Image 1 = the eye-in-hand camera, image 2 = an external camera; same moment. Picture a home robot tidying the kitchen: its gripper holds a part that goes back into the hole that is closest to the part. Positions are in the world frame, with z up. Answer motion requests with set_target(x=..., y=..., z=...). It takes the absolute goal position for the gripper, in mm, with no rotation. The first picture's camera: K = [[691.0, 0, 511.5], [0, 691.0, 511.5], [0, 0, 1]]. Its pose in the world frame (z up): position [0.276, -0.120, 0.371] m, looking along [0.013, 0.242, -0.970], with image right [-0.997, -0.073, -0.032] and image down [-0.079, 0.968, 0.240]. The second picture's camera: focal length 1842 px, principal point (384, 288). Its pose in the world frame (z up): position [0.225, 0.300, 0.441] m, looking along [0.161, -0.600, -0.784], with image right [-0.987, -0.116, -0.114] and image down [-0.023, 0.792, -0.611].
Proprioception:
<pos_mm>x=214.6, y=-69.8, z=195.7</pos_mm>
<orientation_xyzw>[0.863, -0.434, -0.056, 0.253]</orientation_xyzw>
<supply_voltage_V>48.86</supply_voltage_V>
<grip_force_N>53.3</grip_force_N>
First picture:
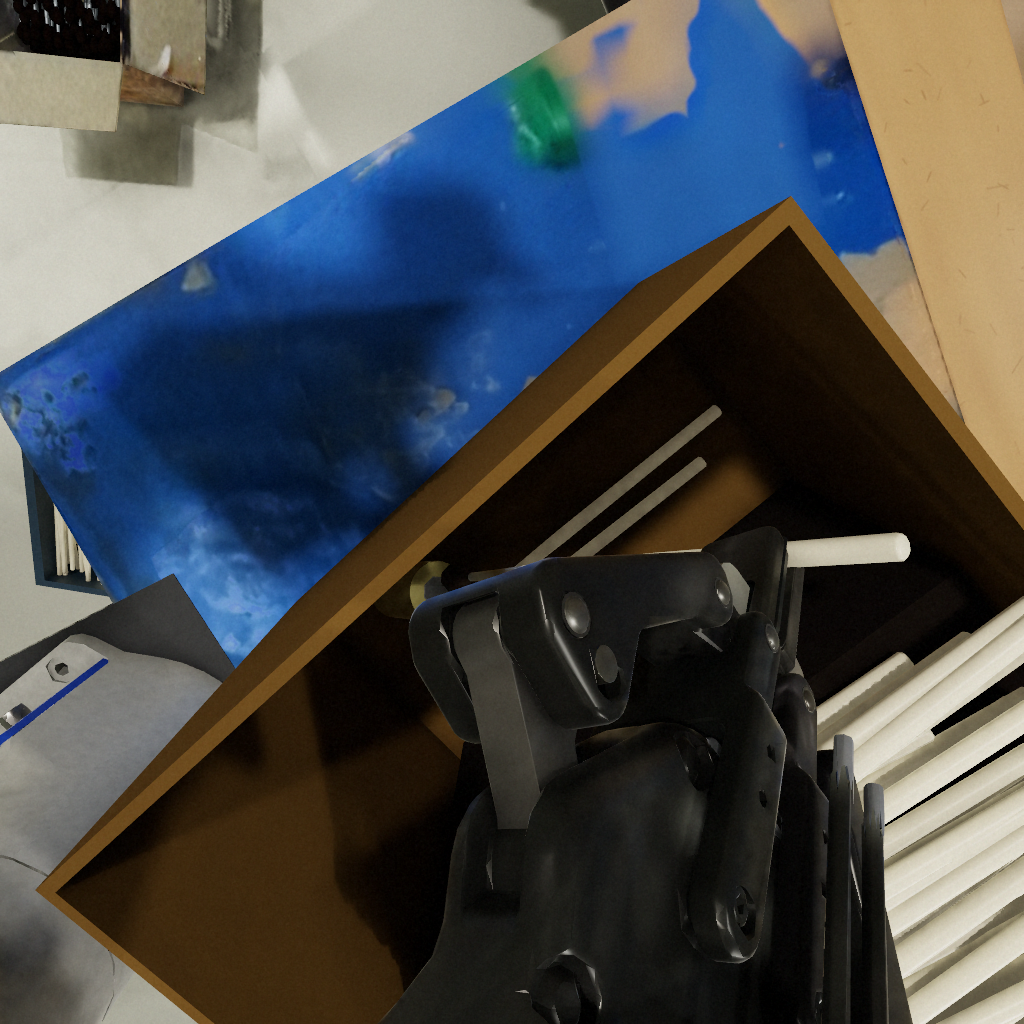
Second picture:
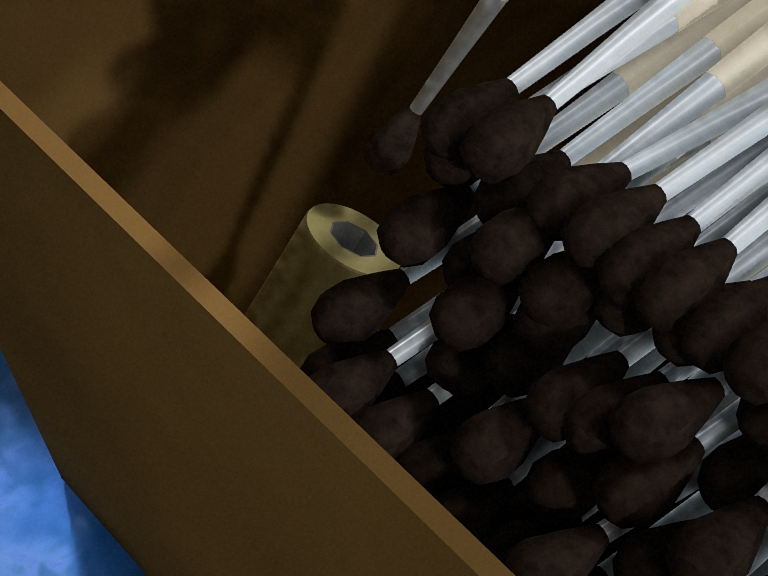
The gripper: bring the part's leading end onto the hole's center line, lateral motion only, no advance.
set_target(x=210.6, y=-63.7, z=195.5)
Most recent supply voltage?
48.86 V
